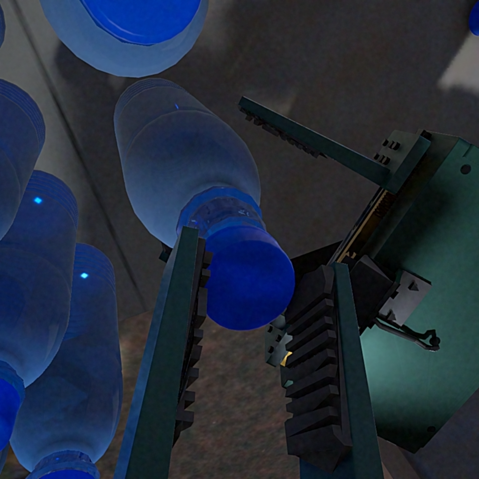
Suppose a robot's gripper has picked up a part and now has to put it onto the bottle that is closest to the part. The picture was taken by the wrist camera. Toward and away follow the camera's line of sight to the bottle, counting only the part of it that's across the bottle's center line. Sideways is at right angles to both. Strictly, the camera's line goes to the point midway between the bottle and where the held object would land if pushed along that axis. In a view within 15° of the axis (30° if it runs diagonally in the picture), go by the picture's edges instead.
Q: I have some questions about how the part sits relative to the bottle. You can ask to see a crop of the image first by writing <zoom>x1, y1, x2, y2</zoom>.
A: <zoom>160, 190, 330, 360</zoom>
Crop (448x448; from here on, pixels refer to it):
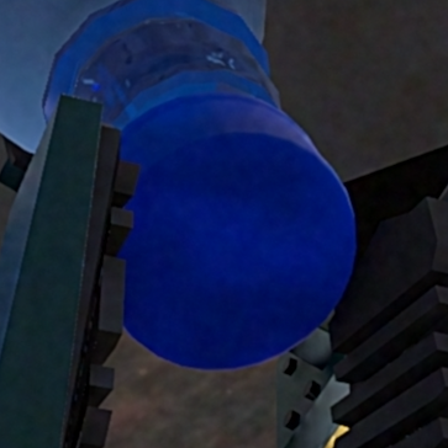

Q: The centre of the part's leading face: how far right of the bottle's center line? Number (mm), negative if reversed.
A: -2

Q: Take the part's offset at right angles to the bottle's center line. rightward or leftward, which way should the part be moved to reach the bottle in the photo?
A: rightward

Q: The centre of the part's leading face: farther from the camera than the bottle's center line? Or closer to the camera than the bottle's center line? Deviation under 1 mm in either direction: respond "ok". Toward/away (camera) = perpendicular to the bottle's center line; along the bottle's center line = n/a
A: Farther

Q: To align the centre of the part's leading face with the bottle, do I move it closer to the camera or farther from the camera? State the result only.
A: Closer

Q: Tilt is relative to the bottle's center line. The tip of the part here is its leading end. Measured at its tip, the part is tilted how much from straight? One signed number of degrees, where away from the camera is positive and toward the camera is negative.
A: +8°

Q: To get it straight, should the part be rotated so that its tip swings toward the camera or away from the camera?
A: Toward the camera

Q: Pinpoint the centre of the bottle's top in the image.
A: (196, 159)

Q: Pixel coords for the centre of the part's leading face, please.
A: (206, 208)

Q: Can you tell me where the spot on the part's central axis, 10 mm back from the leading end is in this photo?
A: (227, 247)

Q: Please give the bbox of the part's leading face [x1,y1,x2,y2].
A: [82, 91, 323, 317]

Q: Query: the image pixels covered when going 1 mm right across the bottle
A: 8.2

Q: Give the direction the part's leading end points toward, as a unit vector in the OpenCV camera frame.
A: [-0.24, -0.35, 0.91]

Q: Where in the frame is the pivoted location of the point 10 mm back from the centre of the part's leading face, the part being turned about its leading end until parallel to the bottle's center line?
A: (233, 256)

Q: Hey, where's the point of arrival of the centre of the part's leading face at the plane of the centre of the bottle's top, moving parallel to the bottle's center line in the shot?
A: (189, 179)

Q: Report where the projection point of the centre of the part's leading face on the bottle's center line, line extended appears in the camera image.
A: (213, 188)
